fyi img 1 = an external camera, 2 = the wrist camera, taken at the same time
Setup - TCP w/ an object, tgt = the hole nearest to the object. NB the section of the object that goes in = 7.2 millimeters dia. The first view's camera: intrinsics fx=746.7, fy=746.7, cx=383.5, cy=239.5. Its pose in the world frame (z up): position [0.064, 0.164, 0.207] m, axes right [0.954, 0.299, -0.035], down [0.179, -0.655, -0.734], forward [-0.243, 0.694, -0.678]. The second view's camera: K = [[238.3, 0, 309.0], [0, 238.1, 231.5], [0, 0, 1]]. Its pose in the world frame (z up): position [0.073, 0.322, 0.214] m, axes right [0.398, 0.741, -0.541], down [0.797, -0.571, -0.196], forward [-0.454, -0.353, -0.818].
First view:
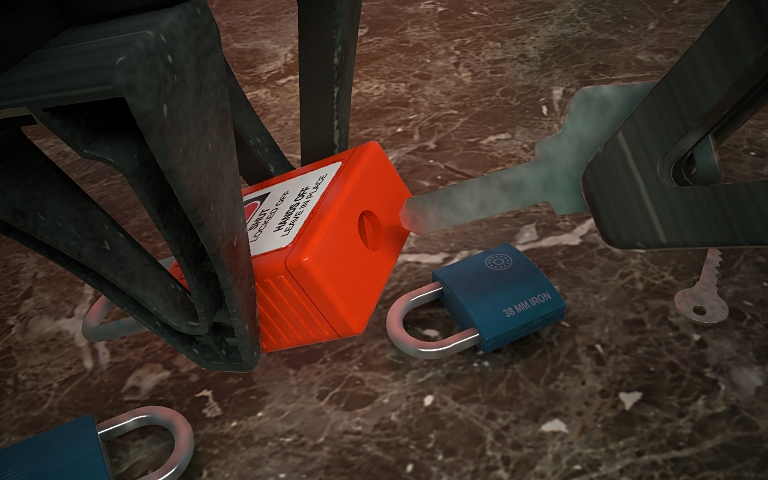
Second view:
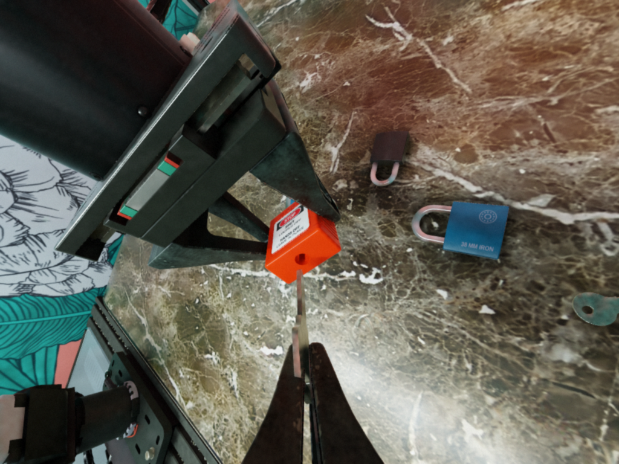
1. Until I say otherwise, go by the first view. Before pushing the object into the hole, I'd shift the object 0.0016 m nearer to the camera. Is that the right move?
Not yet. That move goes the wrong way. Move the object 0.0016 m further from the camera. Then push it straight in.
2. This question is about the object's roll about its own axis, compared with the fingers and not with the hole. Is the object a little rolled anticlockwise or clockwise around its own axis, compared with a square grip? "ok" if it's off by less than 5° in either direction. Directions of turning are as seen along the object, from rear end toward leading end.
Anticlockwise
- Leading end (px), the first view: (402, 219)
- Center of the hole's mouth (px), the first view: (371, 230)
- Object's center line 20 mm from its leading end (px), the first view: (496, 192)
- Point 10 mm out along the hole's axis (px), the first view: (413, 218)
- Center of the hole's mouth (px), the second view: (302, 259)
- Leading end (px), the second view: (300, 271)
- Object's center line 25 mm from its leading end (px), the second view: (301, 313)
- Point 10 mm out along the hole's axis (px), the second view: (303, 272)
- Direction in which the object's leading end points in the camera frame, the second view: [-0.06, -0.59, 0.81]
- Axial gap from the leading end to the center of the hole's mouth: 0.0087 m
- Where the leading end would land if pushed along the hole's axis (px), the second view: (299, 259)
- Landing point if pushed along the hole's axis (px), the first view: (366, 230)
